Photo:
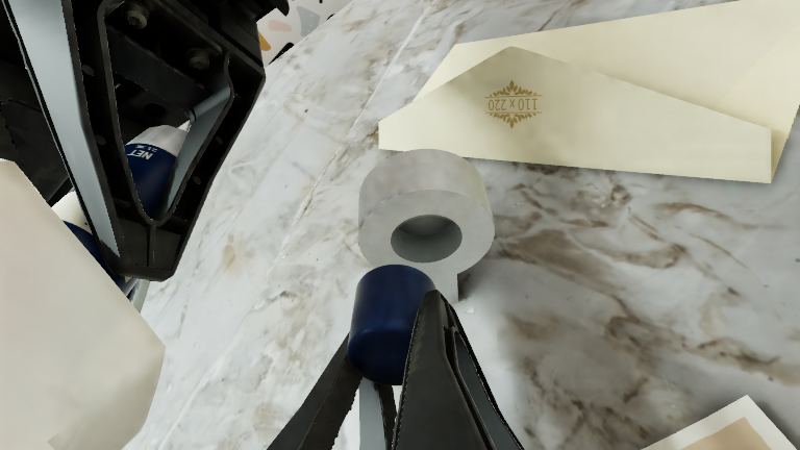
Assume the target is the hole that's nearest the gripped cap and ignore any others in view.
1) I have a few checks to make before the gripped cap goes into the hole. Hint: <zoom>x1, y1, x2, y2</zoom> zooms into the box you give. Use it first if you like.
<zoom>250, 100, 550, 400</zoom>
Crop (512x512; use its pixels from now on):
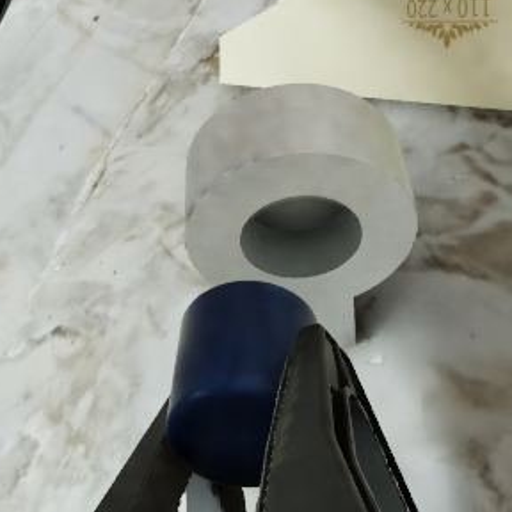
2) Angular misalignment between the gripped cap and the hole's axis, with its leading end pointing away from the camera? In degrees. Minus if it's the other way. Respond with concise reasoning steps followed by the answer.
If it were straight, the gripped cap would be seen about 55° from end-on
It's seen about 44° from end-on
Its back end leans 55 - 44 = 11° toward the camera, so its leading end points away from the camera
Final answer: 11
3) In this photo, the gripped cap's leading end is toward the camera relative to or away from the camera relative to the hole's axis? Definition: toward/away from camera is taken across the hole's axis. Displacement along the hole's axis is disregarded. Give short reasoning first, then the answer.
Leading end at (249, 332), hole at (301, 239)
Gap along the axis ≈ 30.9 mm
Pushed straight in, it lands at (244, 214)
Its miss has a component of 28.9 px toward the camera
Scale that way ≈ 3.09 px/mm
Offset = 28.9 / 3.09 = 9.4 mm
Final answer: toward
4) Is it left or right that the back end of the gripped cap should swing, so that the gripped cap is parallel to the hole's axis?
right
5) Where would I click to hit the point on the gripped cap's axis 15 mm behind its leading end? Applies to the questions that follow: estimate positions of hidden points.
(246, 393)
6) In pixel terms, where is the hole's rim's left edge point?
(240, 244)
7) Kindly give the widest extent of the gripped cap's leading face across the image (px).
139
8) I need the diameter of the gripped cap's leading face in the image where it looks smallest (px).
101
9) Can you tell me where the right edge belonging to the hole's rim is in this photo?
(362, 234)
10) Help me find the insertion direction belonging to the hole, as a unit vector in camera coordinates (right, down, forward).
[-0.04, -0.72, 0.70]
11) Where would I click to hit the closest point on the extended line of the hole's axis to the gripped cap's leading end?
(314, 355)
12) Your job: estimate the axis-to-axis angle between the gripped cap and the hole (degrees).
12
